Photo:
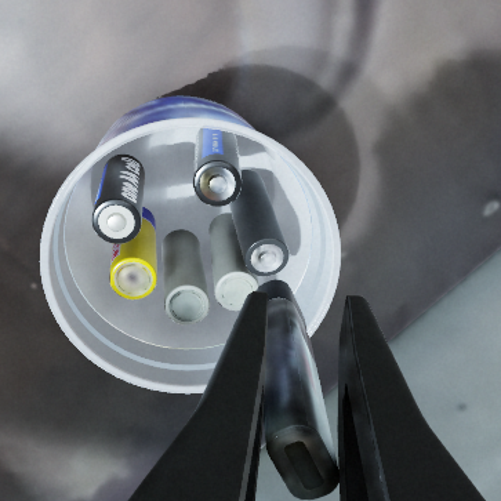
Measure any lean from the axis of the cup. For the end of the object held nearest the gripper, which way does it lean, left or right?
left
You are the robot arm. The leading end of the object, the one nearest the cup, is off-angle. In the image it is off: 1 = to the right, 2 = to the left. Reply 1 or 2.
1
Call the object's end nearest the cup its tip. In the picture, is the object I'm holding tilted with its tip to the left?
No
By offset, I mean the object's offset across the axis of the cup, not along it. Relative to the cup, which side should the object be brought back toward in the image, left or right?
Left
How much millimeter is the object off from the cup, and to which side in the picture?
18.4 mm to the right
